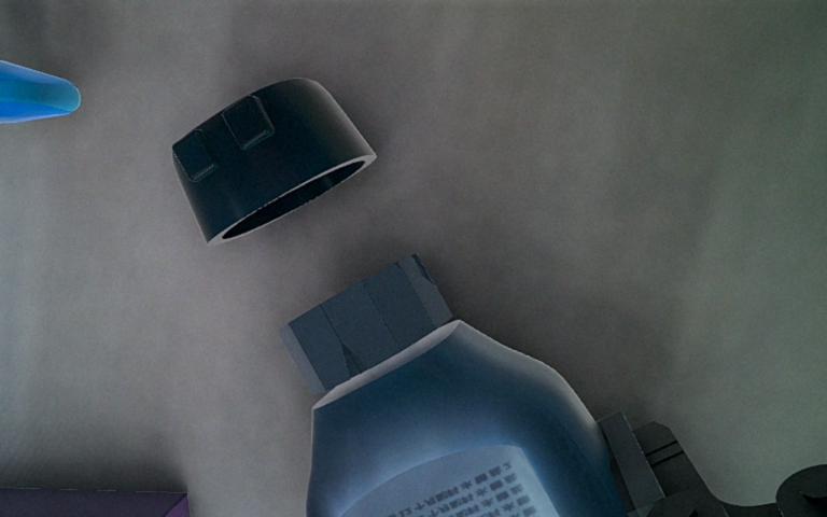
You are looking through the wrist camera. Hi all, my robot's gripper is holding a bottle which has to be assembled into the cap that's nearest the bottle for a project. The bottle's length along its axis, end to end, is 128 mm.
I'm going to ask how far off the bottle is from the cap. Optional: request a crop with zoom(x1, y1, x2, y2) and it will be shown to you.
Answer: zoom(110, 17, 610, 517)
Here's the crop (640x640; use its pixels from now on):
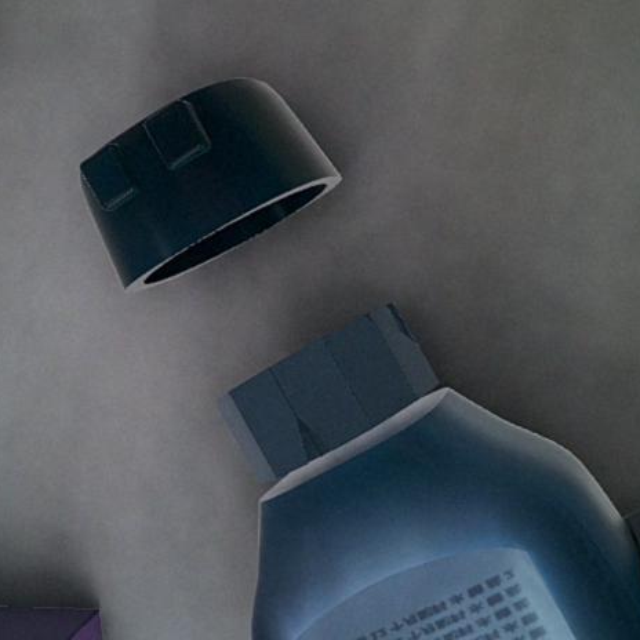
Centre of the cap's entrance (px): (237, 234)
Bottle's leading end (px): (306, 349)
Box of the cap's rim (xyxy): [144, 183, 327, 283]
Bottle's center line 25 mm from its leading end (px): (376, 476)
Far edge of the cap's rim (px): (242, 242)
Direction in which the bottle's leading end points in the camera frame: [-0.49, -0.87, 0.04]
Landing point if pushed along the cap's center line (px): (240, 234)
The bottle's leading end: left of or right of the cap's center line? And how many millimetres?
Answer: 1 mm right
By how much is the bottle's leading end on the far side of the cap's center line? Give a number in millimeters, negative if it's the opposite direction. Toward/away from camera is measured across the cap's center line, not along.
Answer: 2
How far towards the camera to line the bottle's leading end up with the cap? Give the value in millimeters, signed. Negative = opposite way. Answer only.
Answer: 2
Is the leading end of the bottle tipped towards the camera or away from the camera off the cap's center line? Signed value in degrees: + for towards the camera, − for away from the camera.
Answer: -7
